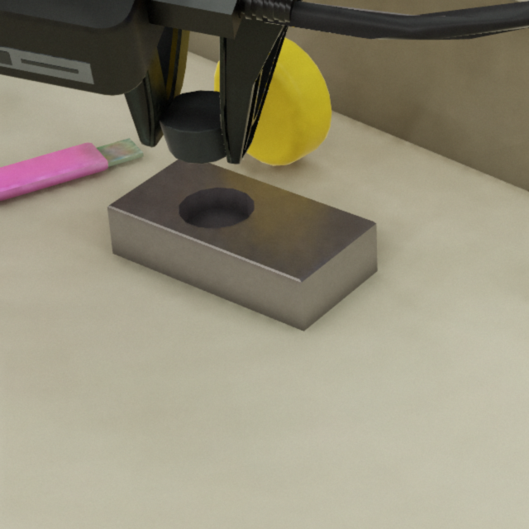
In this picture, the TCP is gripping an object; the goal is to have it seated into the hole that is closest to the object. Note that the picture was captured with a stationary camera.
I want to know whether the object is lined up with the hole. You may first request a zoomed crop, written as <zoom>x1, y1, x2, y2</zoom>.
<zoom>110, 110, 300, 300</zoom>
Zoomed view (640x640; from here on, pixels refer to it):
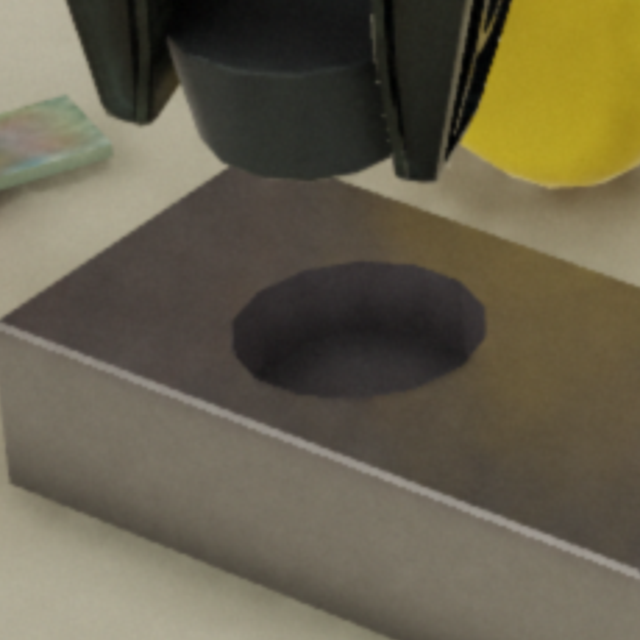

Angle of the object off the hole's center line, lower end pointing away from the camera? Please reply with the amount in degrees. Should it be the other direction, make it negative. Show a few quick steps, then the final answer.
Lower end at (312, 128)
10 mm back along its center line: (302, 22)
If it were straight, that would be at (303, 21)
The difference has a component of 1.2 px towards the camera
At about 5.99 px/mm, that's 1.2 / 5.99 = 0.2 mm
Its top leans asin(0.2 / 10) = 1° that way, so its lower end points away from the camera
Final answer: 1

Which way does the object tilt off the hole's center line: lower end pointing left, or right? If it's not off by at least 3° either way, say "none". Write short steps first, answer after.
Lower end at (312, 128)
10 mm back along its center line: (302, 22)
If it were straight, that would be at (303, 21)
The difference has a component of 1.3 px left
At about 12.34 px/mm, that's 1.3 / 12.34 = 0.1 mm
Its top leans asin(0.1 / 10) = 1° that way, so its lower end points right
Final answer: none

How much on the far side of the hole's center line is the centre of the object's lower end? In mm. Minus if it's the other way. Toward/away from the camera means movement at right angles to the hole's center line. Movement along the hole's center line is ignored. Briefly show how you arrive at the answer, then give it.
Lower end at (312, 128), hole at (358, 328)
Gap along the axis ≈ 22.2 mm
Pushed straight in, it lands at (331, 356)
Its miss has a component of 25.6 px towards the camera
Scale that way ≈ 6.28 px/mm
Offset = 25.6 / 6.28 = 4.1 mm
Final answer: -4.1
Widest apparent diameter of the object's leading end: 227 px
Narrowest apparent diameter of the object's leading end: 117 px
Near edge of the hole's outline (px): (364, 398)
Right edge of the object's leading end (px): (427, 117)
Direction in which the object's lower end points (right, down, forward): [0.06, 0.82, 0.57]
